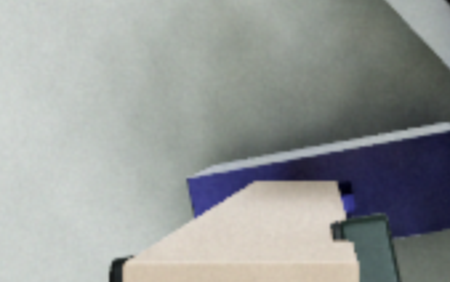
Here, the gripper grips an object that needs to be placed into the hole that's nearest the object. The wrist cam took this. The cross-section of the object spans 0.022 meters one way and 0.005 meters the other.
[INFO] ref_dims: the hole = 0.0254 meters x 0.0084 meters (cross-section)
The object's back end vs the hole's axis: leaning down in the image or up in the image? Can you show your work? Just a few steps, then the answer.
Leading end at [295, 190]
50 mm back along its center line: [286, 207]
If it were straight, that would be at [271, 221]
The difference has a component of 14.4 px up in the image
At about 4.9 px/mm, that's 14.4 / 4.9 = 2.9 mm
Its back end leans asin(2.9 / 50) = 3° that way, so its leading end points down in the image
So: Up
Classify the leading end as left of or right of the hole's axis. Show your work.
Leading end at [295, 190], hole at [308, 203]
Gap along the axis ≈ 8.1 mm
Pushed straight in, it lands at [298, 186]
Its miss has a component of 9.9 px left
Scale that way ≈ 3.57 px/mm
Offset = 9.9 / 3.57 = 2.8 mm
So: Left
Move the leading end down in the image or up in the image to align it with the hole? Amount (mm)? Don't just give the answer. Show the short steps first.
Leading end at [295, 190], hole at [308, 203]
Gap along the axis ≈ 8.1 mm
Pushed straight in, it lands at [298, 186]
Its miss has a component of 17.0 px up in the image
Scale that way ≈ 3.56 px/mm
Offset = 17.0 / 3.56 = 4.8 mm
So: Down, 4.8 mm
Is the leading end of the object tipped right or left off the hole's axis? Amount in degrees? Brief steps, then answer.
Leading end at [295, 190]
50 mm back along its center line: [286, 207]
If it were straight, that would be at [271, 221]
The difference has a component of 14.6 px right
At about 4.92 px/mm, that's 14.6 / 4.92 = 3.0 mm
Its back end leans asin(3.0 / 50) = 3° that way, so its leading end points left
So: Left, 3°
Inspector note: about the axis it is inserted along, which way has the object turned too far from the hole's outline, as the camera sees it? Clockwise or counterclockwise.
clockwise
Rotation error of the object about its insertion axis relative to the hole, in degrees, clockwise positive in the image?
+10
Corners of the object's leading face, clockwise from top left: [254, 181], [336, 180], [336, 199], [254, 199]
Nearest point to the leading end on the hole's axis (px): [305, 207]
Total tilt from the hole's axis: 5°
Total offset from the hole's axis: 5.5 mm
